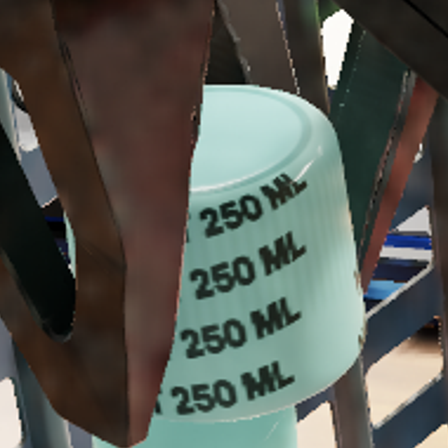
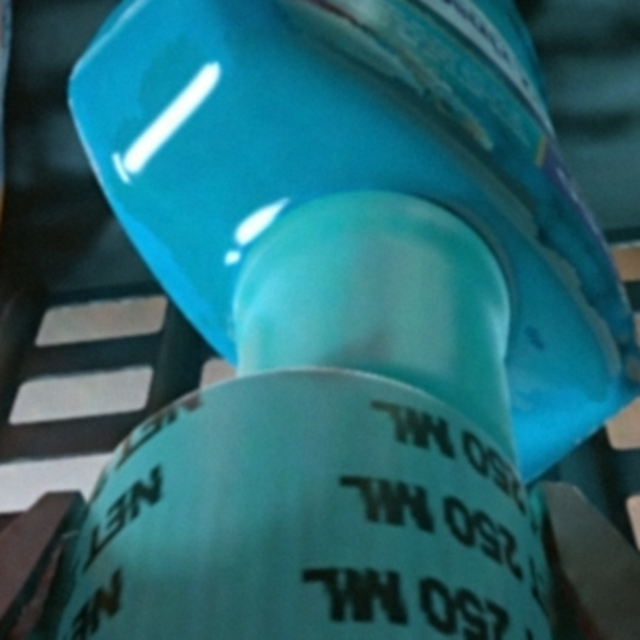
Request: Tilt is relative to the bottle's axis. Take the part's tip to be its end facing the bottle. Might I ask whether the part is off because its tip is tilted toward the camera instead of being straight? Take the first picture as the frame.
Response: Yes

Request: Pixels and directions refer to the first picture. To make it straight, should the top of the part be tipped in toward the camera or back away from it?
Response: It should be tipped 2 degrees in toward the camera.

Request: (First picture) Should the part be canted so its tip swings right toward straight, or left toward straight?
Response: Left

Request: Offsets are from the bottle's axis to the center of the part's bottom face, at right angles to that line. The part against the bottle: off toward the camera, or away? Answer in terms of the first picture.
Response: away

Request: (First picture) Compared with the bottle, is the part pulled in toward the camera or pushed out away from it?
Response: Pushed out

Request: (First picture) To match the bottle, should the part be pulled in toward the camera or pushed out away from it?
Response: Pulled in

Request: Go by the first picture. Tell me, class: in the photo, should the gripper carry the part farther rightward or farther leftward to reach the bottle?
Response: It should carry it farther leftward.

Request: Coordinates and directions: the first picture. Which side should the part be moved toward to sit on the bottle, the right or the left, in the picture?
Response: left
